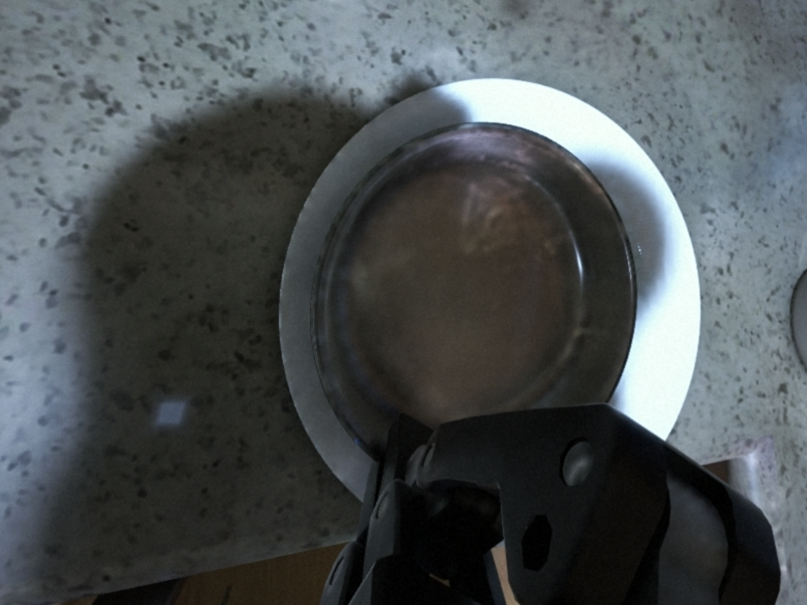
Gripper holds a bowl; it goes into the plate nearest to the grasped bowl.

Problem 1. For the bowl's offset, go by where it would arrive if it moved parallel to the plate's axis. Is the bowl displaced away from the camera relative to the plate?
No
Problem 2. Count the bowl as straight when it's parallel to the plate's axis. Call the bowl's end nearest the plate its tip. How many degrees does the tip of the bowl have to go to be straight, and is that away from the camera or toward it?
6°, away from the camera
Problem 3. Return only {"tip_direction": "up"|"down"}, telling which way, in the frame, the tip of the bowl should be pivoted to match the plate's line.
{"tip_direction": "down"}
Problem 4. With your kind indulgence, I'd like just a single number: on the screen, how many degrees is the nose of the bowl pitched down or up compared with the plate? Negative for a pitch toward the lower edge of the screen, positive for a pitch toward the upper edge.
+2°
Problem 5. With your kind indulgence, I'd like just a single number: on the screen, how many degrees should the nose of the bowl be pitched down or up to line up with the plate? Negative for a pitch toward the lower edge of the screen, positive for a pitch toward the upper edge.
-2°
